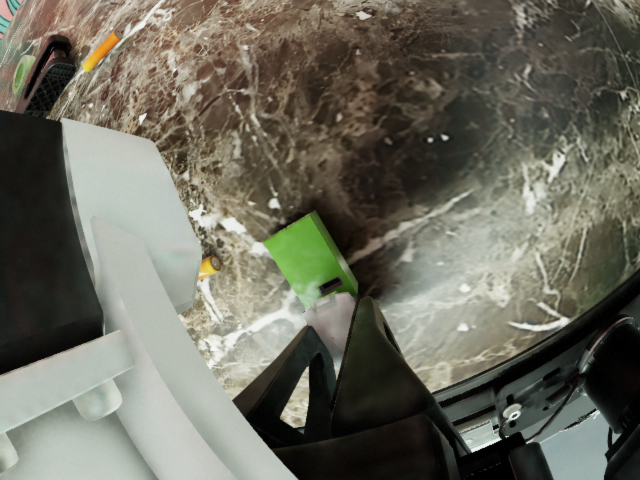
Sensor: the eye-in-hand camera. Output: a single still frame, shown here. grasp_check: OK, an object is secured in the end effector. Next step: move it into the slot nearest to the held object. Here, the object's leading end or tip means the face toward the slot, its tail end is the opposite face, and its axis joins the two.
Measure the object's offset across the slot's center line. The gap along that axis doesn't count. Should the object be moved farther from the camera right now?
No
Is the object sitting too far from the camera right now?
Yes
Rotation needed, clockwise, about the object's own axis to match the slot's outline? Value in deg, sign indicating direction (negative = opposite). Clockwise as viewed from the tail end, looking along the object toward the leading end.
0
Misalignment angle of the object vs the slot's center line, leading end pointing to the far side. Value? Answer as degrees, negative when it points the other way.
1
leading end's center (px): x=327, y=296
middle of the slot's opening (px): x=330, y=285
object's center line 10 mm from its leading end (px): x=324, y=305
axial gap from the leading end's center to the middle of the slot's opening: 6 mm
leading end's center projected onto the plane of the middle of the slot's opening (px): x=329, y=291
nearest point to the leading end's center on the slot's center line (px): x=328, y=290
